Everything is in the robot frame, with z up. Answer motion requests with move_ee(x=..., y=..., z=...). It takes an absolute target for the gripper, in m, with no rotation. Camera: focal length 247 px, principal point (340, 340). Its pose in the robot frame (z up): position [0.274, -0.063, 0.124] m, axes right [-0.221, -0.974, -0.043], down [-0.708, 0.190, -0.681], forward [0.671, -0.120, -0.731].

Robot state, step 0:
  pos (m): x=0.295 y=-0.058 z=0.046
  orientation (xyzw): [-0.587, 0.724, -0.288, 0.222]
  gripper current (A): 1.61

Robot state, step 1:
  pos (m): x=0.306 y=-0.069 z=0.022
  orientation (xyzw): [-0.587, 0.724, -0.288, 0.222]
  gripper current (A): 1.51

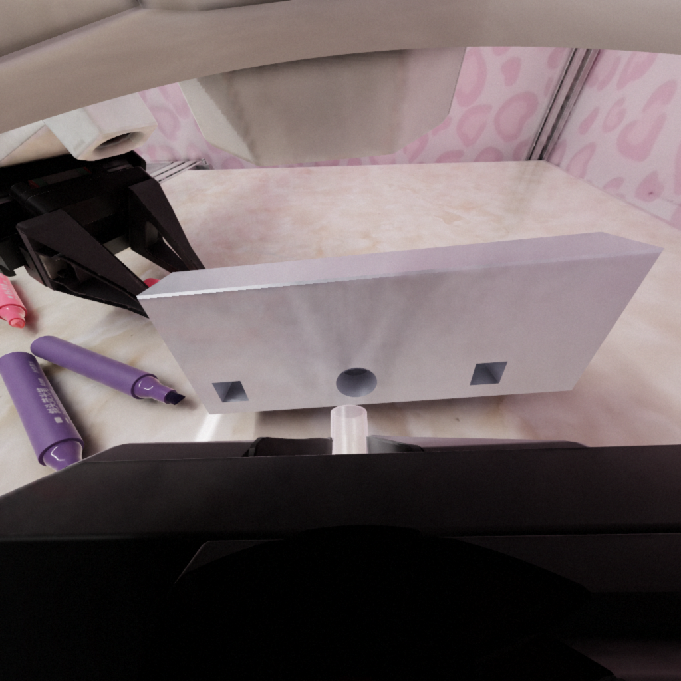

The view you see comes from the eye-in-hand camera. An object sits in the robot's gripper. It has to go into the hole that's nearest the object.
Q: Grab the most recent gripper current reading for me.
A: 1.51 A
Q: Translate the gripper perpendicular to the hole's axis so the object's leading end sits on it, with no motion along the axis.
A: move_ee(x=0.308, y=-0.073, z=0.033)
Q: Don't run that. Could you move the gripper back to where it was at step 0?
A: move_ee(x=0.295, y=-0.058, z=0.046)
